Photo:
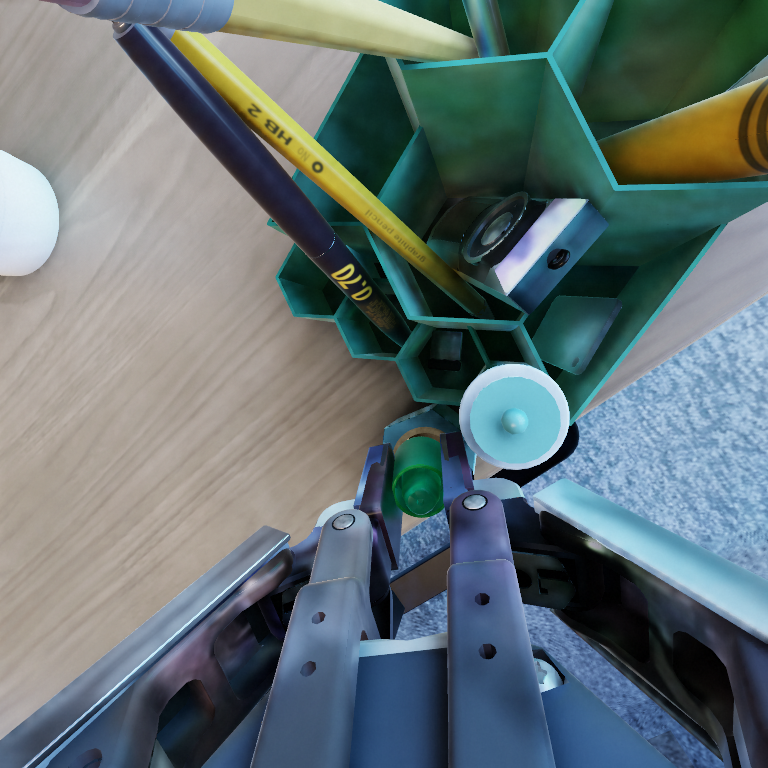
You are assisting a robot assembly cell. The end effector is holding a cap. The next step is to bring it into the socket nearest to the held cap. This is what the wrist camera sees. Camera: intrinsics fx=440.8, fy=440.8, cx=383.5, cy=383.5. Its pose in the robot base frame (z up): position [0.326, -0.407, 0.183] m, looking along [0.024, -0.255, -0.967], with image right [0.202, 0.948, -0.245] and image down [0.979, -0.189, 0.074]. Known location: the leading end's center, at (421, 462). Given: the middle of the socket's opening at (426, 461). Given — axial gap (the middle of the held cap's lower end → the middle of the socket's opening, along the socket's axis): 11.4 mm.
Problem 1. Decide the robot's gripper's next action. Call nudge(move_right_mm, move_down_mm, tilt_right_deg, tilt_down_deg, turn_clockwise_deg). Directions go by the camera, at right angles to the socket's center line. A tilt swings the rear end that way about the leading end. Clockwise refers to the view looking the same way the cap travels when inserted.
nudge(-0.2, 2.6, -9, -10, 0)
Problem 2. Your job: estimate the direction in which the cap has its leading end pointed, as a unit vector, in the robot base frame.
[-0.20, -0.11, -0.97]
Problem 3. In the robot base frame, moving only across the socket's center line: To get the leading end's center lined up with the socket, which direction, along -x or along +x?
+x
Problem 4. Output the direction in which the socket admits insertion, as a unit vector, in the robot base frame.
[0.00, 0.00, -1.00]
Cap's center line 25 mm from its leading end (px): (420, 499)
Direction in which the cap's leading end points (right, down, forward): [0.09, -0.25, 0.96]
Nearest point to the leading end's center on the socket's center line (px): (421, 469)
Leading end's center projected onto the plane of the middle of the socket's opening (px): (426, 454)
